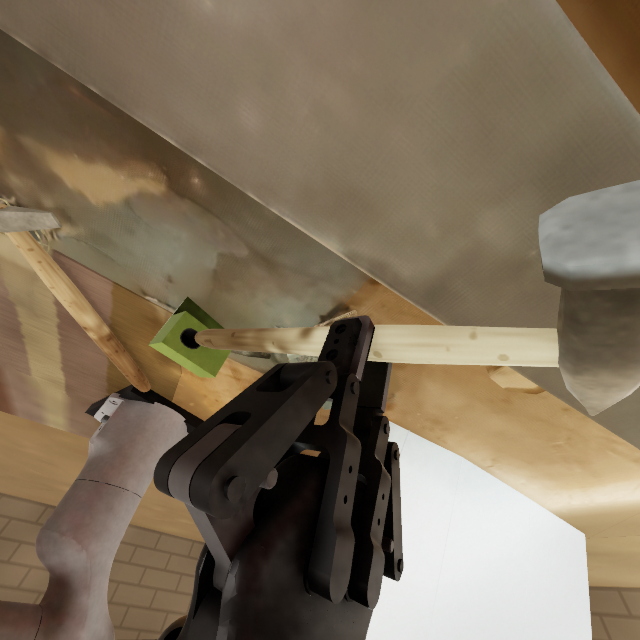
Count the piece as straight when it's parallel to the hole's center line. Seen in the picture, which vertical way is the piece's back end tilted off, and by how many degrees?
Down, 5°
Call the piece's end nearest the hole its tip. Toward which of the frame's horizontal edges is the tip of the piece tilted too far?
Toward the top edge
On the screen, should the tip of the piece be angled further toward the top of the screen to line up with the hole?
No
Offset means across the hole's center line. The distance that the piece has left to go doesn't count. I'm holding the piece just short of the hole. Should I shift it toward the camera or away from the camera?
I should shift it away from the camera.
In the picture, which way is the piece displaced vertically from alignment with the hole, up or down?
Down
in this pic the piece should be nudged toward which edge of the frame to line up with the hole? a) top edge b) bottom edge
a
